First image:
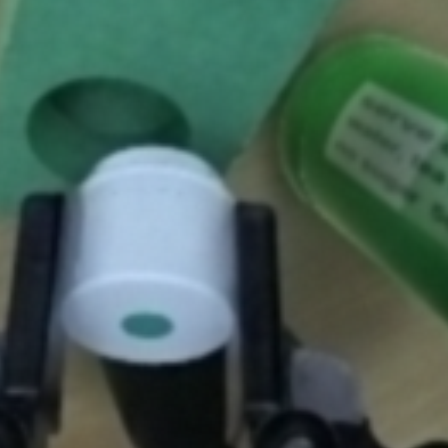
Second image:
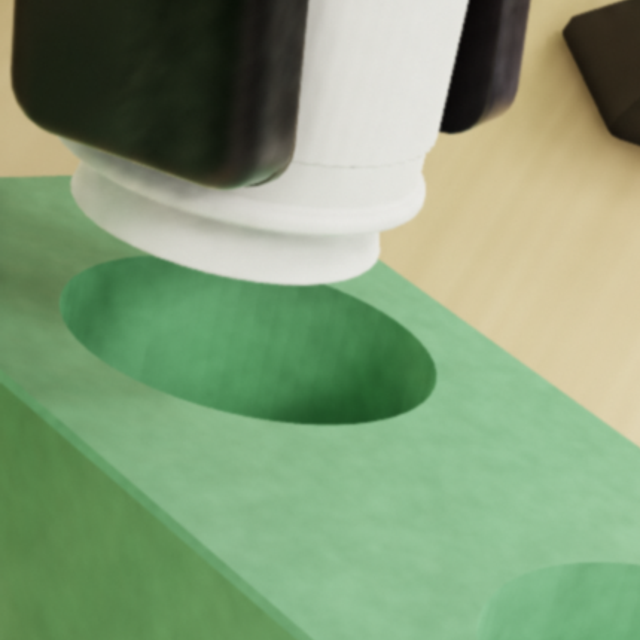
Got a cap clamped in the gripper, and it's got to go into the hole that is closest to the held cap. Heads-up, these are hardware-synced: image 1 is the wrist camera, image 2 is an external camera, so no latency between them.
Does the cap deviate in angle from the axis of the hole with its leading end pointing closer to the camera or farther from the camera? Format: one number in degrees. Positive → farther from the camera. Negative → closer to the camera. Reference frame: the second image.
0
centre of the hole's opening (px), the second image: (253, 336)
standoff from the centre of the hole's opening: 14.4 mm
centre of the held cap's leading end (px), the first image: (155, 192)
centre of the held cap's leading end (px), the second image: (228, 218)
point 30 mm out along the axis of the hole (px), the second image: (320, 26)
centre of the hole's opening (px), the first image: (108, 138)
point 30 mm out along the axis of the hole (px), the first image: (93, 262)
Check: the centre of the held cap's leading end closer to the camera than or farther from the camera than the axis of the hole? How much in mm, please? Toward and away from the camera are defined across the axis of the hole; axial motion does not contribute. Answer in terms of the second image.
closer, 9.3 mm
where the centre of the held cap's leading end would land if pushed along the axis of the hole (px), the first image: (158, 136)
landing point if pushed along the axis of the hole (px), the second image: (197, 367)
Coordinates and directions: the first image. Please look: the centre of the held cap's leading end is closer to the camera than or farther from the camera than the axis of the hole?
closer
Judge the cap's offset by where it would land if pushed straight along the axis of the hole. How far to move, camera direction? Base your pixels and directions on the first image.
2.1 mm away from the camera.
